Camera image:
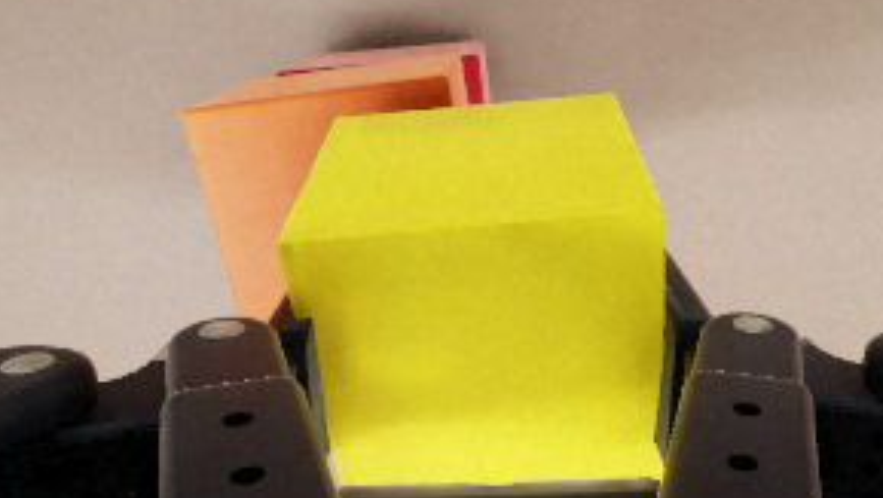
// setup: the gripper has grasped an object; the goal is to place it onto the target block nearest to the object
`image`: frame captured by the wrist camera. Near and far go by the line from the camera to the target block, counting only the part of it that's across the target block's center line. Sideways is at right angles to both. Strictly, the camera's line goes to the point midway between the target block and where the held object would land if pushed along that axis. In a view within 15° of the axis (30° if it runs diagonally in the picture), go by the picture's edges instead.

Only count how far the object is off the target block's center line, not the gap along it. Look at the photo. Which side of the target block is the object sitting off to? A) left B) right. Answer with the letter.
B
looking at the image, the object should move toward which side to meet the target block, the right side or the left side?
the left side
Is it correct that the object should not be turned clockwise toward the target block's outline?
Yes
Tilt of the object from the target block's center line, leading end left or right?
Left
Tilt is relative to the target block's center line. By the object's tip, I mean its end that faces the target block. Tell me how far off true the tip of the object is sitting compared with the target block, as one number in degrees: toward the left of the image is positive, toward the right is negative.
4°
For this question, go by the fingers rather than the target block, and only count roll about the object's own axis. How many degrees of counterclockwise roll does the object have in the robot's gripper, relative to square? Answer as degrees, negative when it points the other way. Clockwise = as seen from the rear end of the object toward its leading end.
6
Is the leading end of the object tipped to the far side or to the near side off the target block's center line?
Near side
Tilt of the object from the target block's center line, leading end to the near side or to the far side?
Near side
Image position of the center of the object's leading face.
(491,230)
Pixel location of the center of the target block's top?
(342,222)
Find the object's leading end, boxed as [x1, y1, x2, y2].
[334, 91, 623, 349]
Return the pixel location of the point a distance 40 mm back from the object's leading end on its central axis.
(491,349)
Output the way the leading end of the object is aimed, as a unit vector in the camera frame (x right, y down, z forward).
[-0.07, -0.52, 0.85]
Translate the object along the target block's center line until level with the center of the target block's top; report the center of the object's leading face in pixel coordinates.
(491,221)
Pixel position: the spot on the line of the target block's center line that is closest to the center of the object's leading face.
(336,231)
